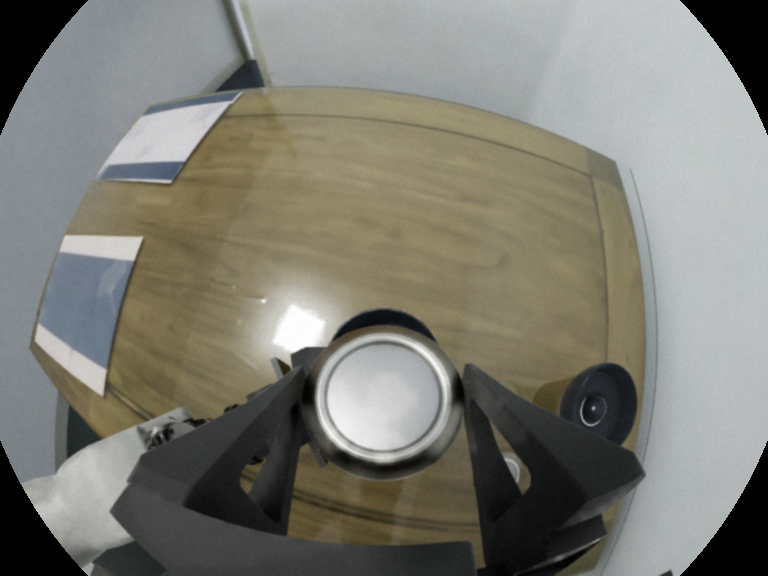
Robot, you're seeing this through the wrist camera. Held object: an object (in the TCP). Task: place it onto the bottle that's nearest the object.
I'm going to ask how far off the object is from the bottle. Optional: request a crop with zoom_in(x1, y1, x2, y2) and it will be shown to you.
zoom_in(210, 230, 520, 540)
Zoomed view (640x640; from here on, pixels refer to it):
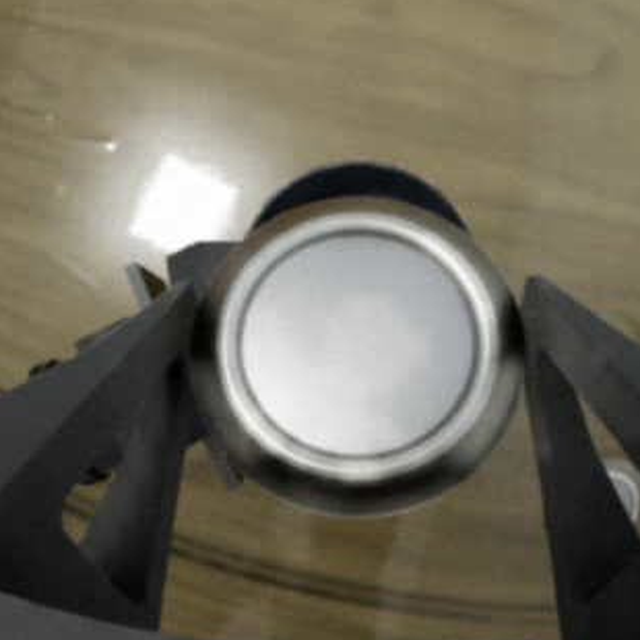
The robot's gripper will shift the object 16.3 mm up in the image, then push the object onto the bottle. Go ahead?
No. Tilt the object's top 17° down in the image, pivoting on its leading end. Then make that move, and slide it straight on.
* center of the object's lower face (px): (357, 354)
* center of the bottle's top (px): (357, 279)
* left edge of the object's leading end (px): (196, 348)
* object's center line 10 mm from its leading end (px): (357, 342)
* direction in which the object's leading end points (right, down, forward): [0.00, 0.58, 0.82]
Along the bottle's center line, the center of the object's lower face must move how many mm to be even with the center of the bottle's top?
Can't tell exactly from nearly end-on: probably 22 to 37 mm. A look from the side would help.
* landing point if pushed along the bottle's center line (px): (359, 347)
